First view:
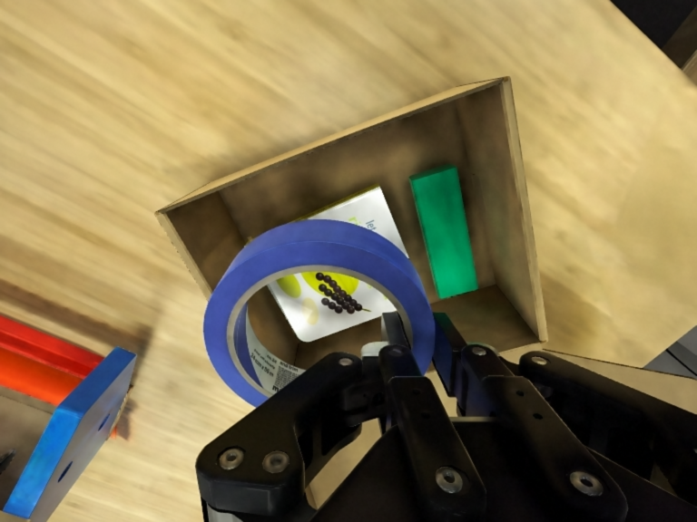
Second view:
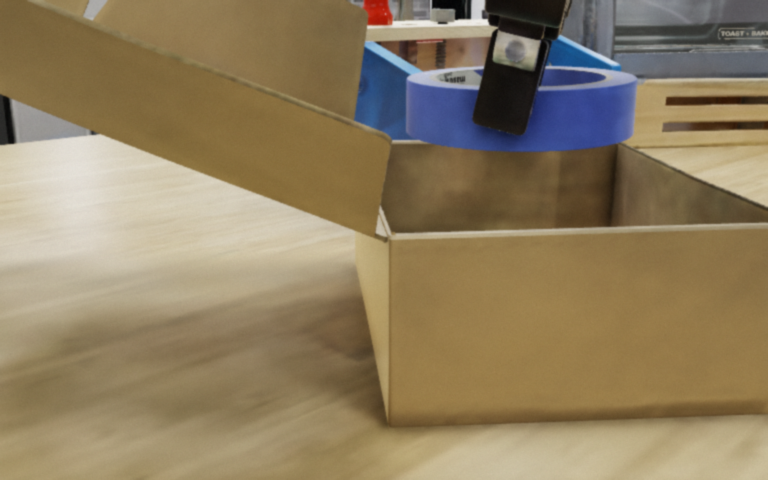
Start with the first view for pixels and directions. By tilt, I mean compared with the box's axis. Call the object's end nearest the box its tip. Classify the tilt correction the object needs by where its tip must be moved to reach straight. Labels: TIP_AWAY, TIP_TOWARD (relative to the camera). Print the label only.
TIP_AWAY
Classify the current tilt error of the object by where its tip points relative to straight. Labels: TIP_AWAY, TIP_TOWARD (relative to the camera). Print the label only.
TIP_TOWARD
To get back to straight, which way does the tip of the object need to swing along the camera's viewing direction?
Away from the camera
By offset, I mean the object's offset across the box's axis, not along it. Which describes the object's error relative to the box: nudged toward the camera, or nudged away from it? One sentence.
It's nudged away from the camera.
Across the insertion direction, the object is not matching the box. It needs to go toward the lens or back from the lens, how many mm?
Toward the lens, 7.5 mm.
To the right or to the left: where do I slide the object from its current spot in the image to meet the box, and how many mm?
To the right, 24.0 mm
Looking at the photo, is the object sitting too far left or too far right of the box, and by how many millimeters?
Too far left, 24.0 mm
